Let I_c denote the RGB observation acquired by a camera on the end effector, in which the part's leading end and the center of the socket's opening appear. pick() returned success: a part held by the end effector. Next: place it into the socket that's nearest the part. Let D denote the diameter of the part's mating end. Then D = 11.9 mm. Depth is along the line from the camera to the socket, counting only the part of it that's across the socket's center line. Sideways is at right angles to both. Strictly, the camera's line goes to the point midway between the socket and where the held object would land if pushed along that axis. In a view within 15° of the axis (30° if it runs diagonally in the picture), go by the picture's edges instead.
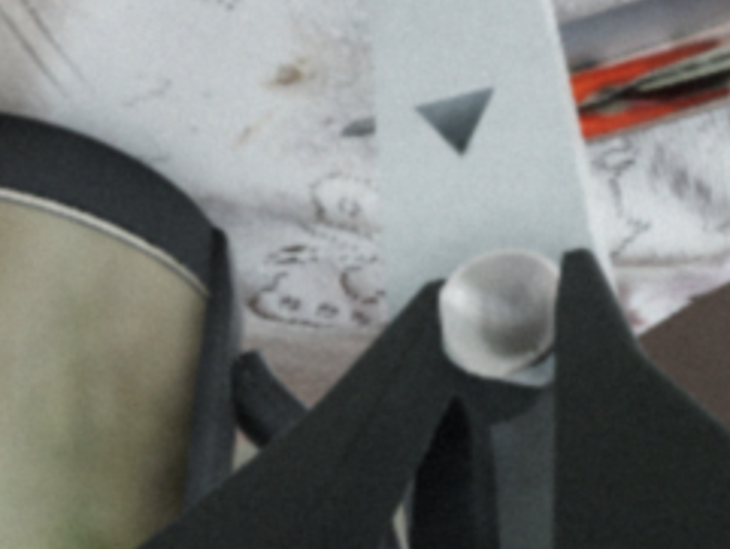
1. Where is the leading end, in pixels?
(539, 365)
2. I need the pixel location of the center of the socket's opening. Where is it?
(489, 367)
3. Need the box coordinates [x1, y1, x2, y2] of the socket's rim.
[429, 312, 550, 425]
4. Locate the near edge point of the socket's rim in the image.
(518, 416)
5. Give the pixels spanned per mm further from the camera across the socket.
6.8
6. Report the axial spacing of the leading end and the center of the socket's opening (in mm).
0.6
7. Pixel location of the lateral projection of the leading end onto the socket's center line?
(487, 366)
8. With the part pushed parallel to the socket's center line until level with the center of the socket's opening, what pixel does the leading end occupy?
(540, 367)
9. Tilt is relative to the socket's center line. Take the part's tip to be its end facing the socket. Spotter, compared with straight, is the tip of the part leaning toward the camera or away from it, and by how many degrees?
Away from the camera, 2.3°
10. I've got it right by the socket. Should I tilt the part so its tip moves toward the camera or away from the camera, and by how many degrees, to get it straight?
Tip toward the camera, 2.3°
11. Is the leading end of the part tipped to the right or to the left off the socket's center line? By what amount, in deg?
1.3° right
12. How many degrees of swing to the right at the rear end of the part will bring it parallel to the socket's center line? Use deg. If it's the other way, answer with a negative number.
1.3
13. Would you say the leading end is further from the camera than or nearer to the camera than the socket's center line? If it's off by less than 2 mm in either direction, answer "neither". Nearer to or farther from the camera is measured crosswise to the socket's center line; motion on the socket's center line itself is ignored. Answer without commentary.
Nearer
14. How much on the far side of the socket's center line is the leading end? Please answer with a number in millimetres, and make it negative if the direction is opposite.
-3.7
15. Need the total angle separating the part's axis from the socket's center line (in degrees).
2.7
